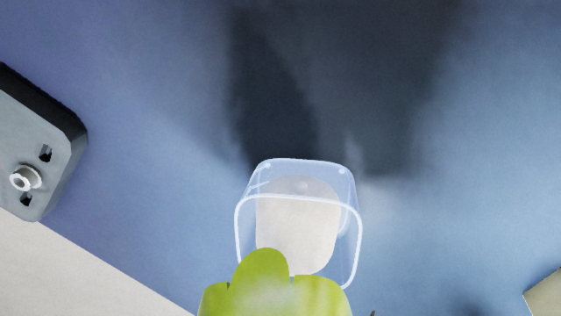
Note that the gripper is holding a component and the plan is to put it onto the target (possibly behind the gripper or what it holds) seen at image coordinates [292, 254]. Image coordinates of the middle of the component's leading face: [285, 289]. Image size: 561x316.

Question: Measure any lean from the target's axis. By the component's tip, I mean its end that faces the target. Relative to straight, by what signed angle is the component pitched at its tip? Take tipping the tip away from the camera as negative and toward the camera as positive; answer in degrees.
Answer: +8°

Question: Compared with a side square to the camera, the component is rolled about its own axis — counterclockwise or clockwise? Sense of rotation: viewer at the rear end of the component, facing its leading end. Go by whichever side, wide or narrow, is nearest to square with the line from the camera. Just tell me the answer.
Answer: Counterclockwise

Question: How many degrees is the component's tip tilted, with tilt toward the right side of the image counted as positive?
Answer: -5°

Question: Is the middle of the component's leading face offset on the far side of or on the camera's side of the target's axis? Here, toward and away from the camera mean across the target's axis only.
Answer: Far side

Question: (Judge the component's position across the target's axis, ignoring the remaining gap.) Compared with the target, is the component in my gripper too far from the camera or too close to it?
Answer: It's too far from the camera.
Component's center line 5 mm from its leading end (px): [284, 304]
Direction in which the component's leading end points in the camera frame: [0.08, -0.61, 0.79]
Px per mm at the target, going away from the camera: 2.0
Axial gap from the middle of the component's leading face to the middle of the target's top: 13.6 mm
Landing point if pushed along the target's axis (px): [290, 258]
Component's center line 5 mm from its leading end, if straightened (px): [282, 303]
